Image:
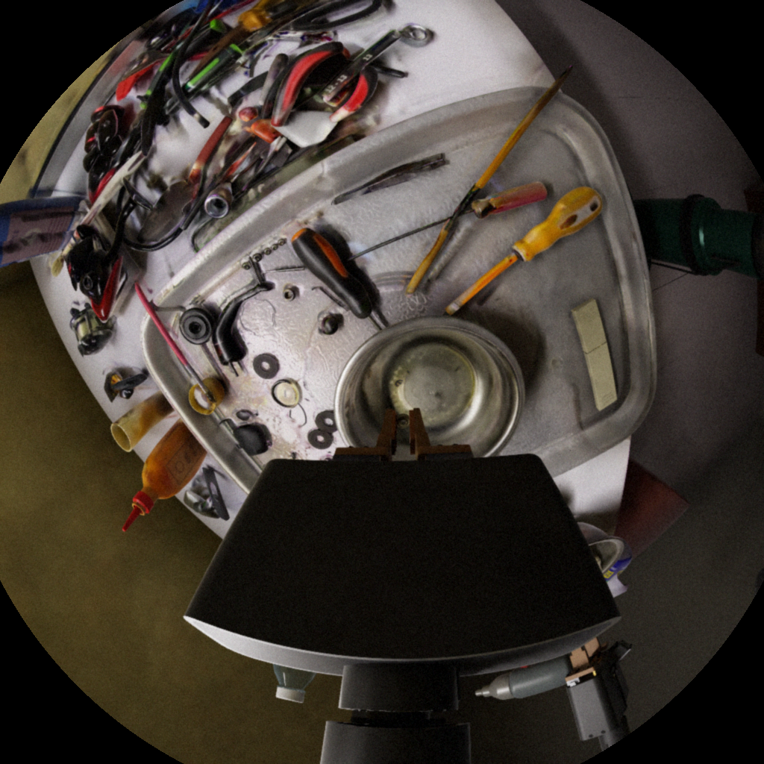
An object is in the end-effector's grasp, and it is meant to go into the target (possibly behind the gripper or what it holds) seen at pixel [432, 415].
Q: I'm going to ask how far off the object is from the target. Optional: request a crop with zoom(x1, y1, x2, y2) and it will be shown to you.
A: zoom(220, 190, 570, 540)
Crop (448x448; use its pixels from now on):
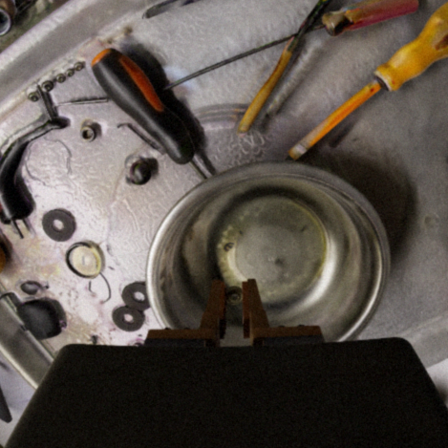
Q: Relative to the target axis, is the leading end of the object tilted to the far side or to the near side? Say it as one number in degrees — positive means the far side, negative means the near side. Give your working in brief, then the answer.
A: Leading end at (234, 293)
10 mm back along its center line: (234, 303)
If it were straight, that would be at (234, 303)
The difference has a component of 0.4 px to the near side
At about 1.55 px/mm, that's 0.4 / 1.55 = 0.3 mm
Its tail end leans asin(0.3 / 10) = 2° that way, so its leading end points to the far side
So: 2
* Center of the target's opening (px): (272, 288)
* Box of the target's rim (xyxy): [156, 173, 381, 371]
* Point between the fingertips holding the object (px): (234, 290)
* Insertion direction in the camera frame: [0.04, -0.44, 0.90]
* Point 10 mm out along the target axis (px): (274, 298)
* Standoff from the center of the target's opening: 3.0 mm
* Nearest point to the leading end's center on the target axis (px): (272, 291)
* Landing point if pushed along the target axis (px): (234, 290)
